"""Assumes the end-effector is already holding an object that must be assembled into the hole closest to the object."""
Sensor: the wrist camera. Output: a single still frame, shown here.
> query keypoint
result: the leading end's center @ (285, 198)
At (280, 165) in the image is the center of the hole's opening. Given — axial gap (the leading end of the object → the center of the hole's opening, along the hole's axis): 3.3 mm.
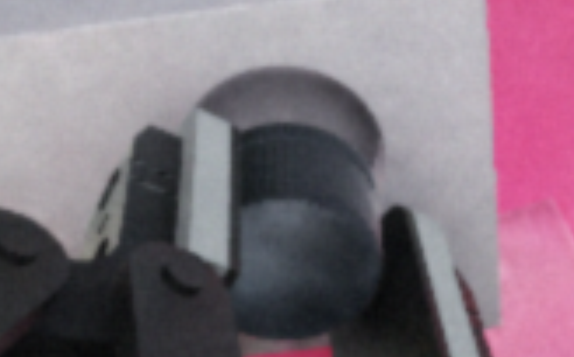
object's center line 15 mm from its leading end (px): (285, 261)
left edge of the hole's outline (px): (174, 167)
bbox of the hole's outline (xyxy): [175, 65, 385, 256]
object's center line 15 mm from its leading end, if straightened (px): (285, 246)
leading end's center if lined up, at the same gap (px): (280, 175)
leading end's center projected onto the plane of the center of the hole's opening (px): (284, 188)
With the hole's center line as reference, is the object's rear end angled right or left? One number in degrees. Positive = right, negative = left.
-0.2
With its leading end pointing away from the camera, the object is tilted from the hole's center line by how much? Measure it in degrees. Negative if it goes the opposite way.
-10.4
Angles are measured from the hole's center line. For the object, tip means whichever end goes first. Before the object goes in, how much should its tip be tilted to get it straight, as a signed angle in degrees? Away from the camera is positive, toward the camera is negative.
+10.4°
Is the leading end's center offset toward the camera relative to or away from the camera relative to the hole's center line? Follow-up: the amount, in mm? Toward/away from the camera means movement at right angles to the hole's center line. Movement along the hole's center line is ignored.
away, 3.9 mm
